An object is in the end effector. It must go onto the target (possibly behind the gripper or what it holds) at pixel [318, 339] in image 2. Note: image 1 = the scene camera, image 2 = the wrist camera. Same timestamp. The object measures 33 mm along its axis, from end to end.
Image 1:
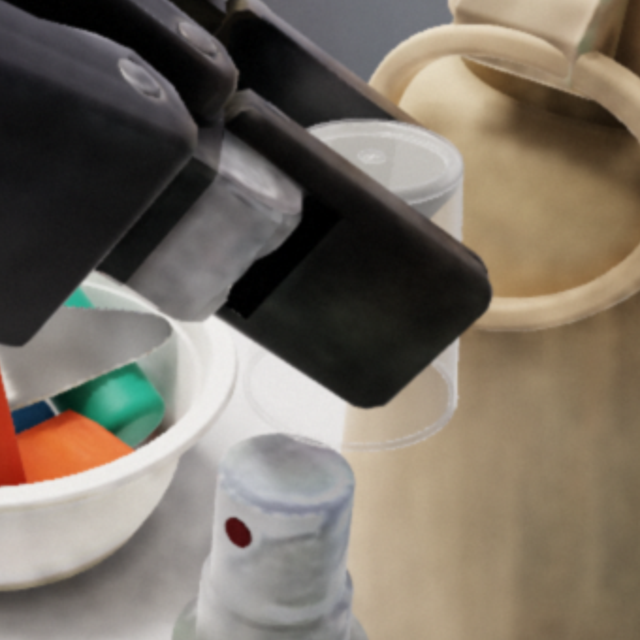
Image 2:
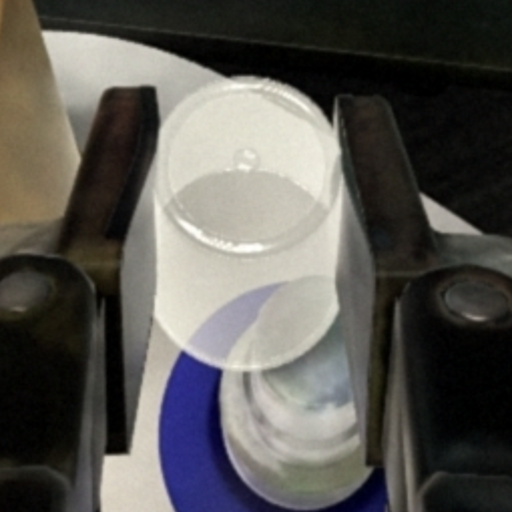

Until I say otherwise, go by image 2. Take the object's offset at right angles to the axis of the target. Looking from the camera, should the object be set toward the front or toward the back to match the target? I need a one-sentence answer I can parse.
It should be set toward the front.

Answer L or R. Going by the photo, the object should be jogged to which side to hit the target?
R

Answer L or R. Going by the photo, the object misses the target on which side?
L

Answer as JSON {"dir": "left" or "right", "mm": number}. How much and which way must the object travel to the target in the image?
{"dir": "right", "mm": 11}
